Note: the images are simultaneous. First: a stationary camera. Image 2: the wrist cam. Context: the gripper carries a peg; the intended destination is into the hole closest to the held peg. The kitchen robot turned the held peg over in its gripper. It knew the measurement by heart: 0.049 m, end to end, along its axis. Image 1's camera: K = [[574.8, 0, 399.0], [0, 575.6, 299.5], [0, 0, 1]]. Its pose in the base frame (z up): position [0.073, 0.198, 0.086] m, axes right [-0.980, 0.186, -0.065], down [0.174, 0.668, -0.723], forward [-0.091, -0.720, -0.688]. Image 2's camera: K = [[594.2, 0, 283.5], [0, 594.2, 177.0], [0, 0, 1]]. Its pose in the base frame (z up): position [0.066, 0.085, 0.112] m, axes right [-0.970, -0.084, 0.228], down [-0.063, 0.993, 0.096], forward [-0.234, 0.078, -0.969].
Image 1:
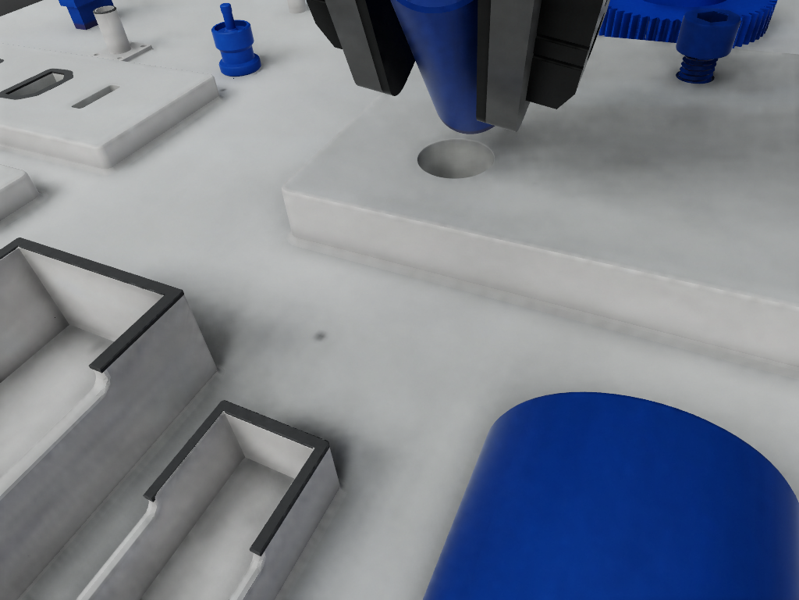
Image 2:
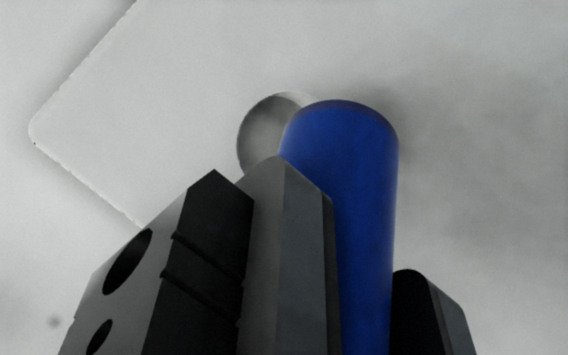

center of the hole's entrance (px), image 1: (455, 157)
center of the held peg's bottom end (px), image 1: (473, 96)
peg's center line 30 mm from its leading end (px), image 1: (456, 23)
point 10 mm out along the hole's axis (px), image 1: (455, 114)
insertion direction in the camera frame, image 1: [0.06, 0.72, 0.69]
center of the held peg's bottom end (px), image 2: (340, 144)
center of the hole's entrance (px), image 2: (289, 145)
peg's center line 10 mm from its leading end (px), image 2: (331, 196)
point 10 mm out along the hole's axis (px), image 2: (306, 148)
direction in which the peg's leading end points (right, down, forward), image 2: [0.17, -0.69, 0.71]
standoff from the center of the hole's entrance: 13.0 mm
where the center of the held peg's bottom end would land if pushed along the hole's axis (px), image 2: (314, 141)
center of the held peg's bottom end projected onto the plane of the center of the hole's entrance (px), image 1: (471, 152)

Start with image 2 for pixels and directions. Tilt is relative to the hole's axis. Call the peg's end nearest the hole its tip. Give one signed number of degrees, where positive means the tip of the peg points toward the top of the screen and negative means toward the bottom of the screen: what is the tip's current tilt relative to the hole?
41

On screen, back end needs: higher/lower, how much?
Higher, 41°

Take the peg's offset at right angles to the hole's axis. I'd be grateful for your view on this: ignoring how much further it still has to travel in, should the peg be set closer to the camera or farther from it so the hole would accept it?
closer

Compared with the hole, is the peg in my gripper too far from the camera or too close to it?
It's too far from the camera.

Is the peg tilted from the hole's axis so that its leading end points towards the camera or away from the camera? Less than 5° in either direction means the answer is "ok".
away

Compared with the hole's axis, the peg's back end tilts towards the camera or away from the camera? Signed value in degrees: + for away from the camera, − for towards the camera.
-19

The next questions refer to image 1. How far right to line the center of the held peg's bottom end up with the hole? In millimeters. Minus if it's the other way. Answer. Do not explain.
-3.5

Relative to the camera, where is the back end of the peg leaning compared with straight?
Toward the camera

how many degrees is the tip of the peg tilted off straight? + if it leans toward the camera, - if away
-44°
